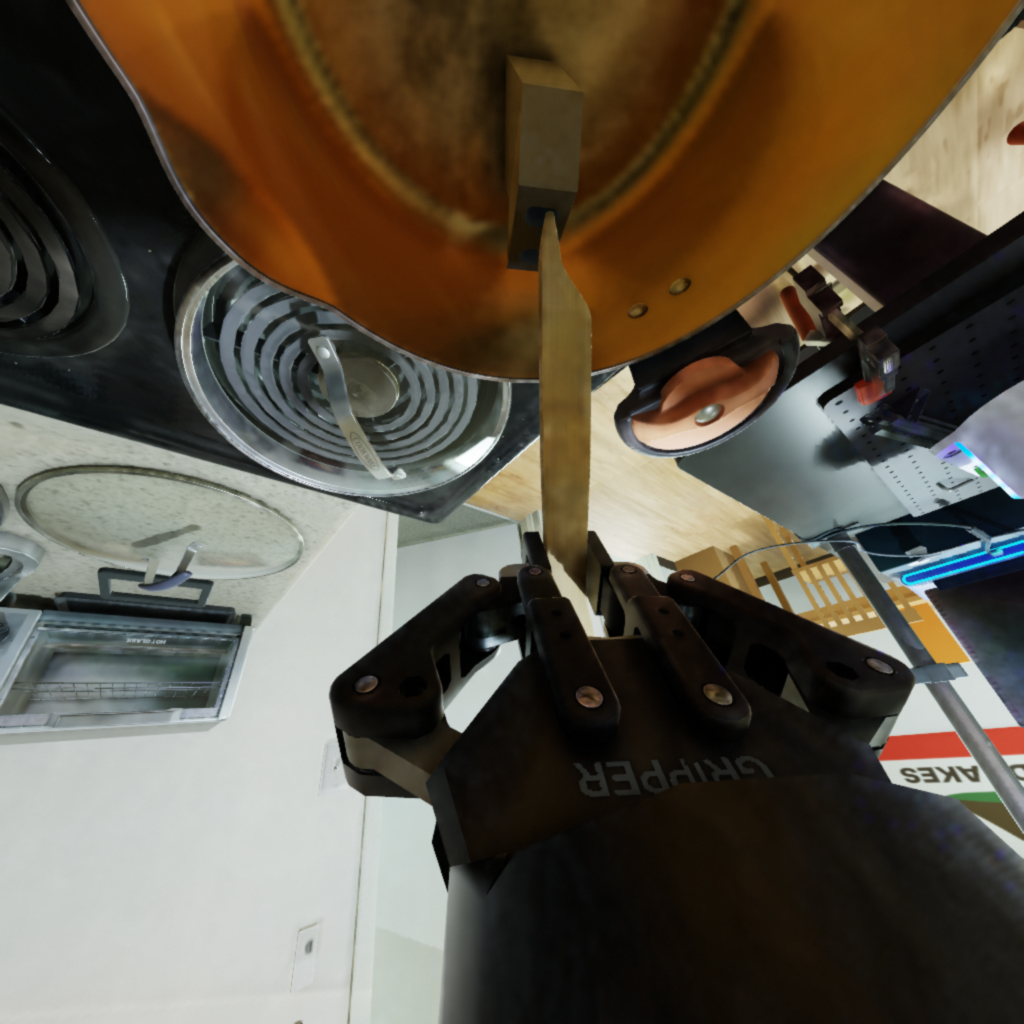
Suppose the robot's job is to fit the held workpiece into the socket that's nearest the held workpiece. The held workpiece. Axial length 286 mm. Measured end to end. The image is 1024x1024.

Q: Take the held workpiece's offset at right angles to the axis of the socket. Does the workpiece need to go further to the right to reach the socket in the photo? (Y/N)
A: N
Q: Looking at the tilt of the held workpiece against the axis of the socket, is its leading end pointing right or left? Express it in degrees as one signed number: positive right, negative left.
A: -3
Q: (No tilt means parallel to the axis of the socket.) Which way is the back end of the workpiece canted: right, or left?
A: It's canted right.
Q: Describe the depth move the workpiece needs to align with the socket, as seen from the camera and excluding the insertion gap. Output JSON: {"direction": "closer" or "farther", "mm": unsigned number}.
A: {"direction": "farther", "mm": 4}
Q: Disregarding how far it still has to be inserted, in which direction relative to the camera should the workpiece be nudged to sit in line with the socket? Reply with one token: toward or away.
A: away
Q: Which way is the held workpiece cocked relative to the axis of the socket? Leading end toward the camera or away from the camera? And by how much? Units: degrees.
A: Away, 5 degrees
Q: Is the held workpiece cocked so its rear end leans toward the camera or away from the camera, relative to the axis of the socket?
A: Toward
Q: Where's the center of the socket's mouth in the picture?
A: (541, 217)
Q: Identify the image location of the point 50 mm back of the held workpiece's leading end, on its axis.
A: (549, 333)
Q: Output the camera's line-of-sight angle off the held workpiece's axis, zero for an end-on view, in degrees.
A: 52 degrees
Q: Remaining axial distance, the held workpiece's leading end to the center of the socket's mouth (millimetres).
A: 1 mm
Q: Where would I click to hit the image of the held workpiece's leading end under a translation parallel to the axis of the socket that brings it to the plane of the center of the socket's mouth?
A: (549, 211)
